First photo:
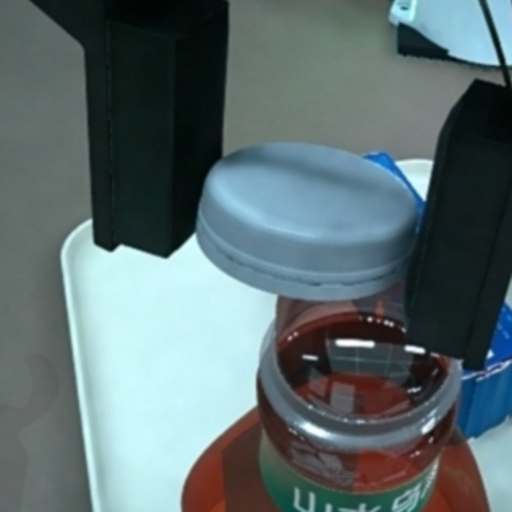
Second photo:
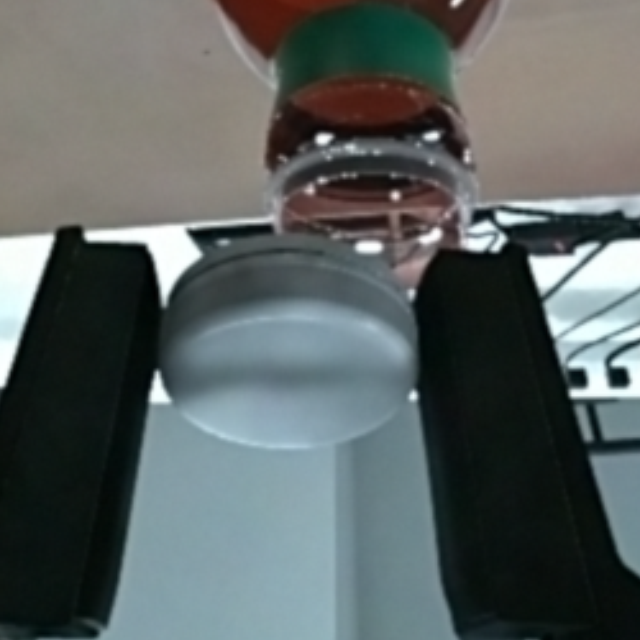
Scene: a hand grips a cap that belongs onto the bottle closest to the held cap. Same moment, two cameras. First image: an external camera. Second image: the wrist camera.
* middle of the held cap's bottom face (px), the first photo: (307, 239)
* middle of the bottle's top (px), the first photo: (369, 308)
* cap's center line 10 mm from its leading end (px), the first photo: (316, 192)
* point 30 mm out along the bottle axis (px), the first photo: (385, 189)
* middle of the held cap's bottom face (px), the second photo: (288, 317)
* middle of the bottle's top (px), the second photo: (371, 275)
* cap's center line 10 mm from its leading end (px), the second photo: (288, 376)
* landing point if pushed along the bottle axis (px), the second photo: (291, 261)
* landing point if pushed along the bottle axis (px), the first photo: (305, 274)
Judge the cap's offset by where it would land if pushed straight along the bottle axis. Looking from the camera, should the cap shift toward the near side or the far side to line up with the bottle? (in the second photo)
Far side
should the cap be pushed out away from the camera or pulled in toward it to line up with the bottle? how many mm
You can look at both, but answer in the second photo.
pushed out away from the camera, 5.2 mm
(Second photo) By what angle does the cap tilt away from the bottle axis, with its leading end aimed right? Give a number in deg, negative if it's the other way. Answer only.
-3.2
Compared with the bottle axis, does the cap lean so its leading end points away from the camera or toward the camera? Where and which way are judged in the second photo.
away
